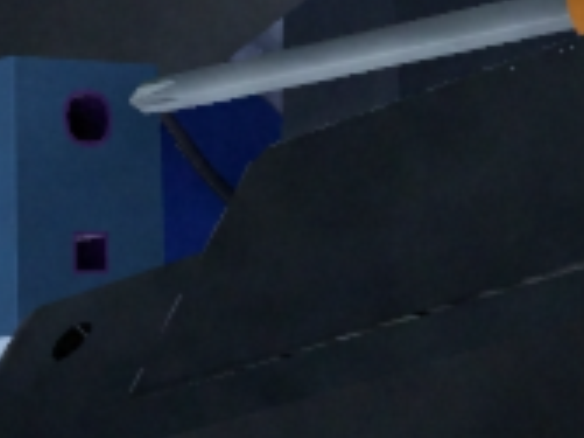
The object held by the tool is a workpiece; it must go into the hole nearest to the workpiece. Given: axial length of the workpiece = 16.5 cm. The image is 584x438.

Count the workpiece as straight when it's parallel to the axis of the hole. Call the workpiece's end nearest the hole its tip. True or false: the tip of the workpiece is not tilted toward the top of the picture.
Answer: False

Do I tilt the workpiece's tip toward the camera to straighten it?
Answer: Yes.

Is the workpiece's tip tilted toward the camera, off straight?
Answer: No.
